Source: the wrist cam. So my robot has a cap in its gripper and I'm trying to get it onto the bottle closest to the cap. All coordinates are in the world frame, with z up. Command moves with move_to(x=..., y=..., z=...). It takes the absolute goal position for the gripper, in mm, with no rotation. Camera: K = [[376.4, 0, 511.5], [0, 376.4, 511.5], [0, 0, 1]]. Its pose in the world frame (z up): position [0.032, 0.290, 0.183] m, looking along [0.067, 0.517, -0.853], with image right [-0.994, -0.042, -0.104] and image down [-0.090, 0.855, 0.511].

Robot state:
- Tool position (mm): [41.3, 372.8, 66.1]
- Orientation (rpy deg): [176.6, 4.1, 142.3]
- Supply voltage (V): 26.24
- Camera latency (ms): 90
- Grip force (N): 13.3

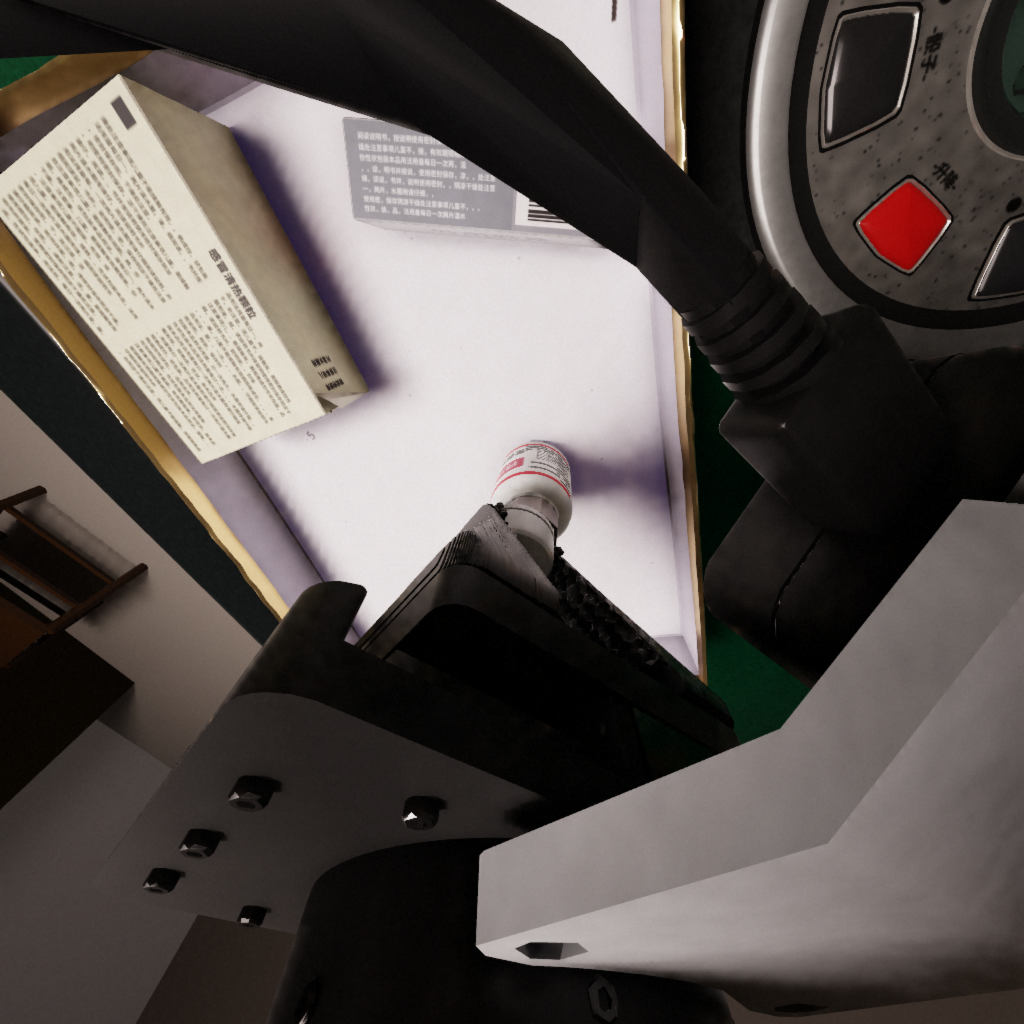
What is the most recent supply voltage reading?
26.24 V
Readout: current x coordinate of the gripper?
41.3 mm
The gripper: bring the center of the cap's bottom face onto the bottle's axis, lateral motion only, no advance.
move_to(x=36.5, y=375.0, z=66.1)
